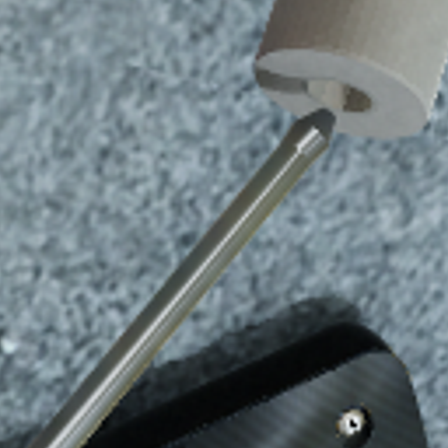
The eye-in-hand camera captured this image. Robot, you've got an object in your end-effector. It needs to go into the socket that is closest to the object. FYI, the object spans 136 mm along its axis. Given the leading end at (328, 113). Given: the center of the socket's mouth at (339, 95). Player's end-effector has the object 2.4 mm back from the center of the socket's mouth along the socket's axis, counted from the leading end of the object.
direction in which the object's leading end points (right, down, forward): [0.57, -0.75, 0.34]
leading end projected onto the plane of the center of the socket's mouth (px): (334, 92)
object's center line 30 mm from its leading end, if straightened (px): (241, 386)
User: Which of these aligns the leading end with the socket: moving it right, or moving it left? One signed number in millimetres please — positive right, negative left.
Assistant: 0.6
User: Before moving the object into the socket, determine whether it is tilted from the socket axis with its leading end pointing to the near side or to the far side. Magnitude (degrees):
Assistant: far side, 2°
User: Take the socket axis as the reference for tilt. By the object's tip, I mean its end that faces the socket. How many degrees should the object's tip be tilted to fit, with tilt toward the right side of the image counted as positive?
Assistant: -19°
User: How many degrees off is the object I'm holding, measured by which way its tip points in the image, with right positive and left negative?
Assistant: 19°
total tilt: 19°
